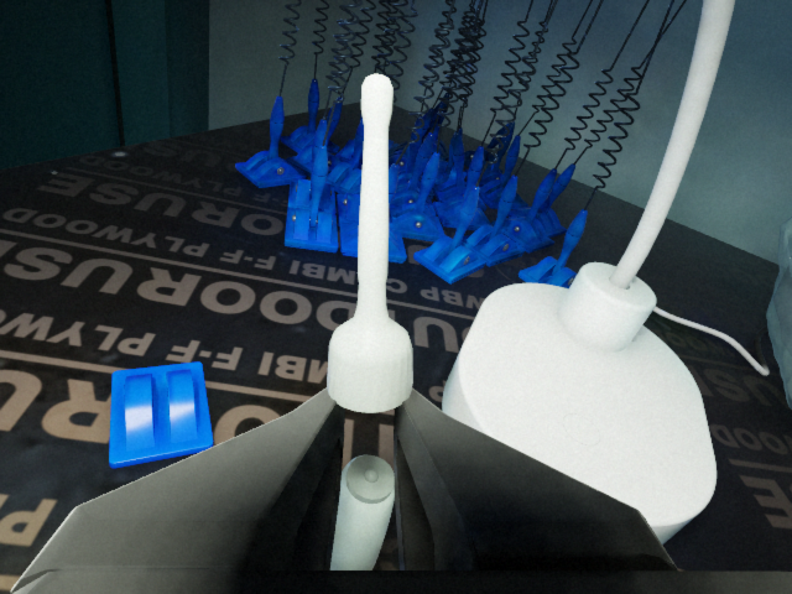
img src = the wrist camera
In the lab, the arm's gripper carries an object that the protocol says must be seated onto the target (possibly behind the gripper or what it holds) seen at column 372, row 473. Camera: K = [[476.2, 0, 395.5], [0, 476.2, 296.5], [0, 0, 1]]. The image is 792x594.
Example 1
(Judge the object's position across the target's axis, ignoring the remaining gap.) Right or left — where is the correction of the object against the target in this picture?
Right
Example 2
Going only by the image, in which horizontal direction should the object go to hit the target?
Rightward
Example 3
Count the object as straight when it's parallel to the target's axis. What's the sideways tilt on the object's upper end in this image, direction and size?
Left, 13.4°
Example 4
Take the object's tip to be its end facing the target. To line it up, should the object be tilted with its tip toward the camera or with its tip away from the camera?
Tilt it 10.0° with its tip away from the camera.
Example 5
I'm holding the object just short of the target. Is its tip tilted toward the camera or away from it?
Toward the camera.
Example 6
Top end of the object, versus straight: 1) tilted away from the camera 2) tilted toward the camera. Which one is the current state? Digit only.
1
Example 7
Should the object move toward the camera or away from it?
away
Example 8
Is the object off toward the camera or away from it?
toward
